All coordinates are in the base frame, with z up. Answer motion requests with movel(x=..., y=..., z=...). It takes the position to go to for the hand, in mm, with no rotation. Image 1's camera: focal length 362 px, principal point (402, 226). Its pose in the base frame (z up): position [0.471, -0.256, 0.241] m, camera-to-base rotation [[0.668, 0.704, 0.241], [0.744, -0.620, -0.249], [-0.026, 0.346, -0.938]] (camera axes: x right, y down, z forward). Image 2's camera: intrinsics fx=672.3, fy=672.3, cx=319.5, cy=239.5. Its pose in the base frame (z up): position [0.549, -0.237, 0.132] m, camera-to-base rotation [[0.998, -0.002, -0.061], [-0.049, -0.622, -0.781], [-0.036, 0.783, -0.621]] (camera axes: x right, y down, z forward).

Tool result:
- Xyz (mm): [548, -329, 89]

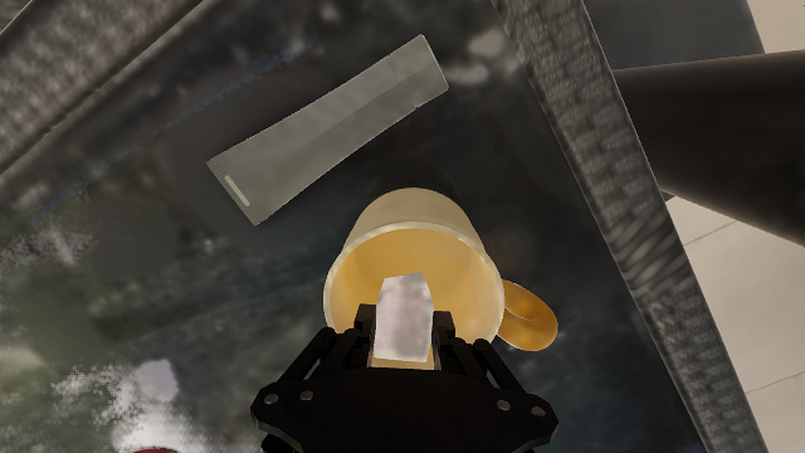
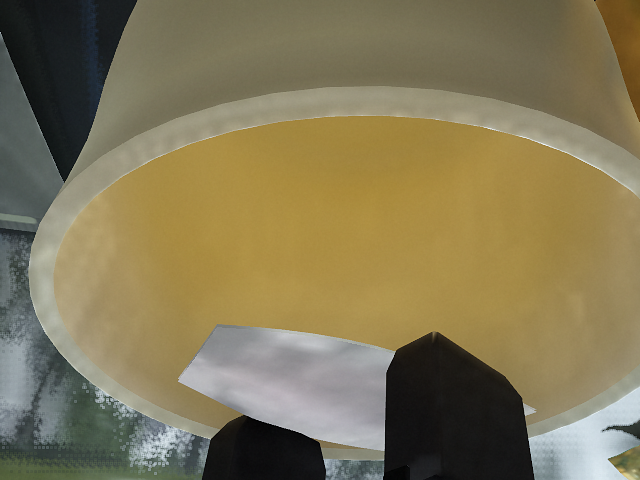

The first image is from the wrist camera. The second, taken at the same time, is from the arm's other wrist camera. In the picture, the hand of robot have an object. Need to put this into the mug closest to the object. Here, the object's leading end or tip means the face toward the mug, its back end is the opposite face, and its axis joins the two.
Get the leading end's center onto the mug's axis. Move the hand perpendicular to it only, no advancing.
movel(x=552, y=-327, z=89)
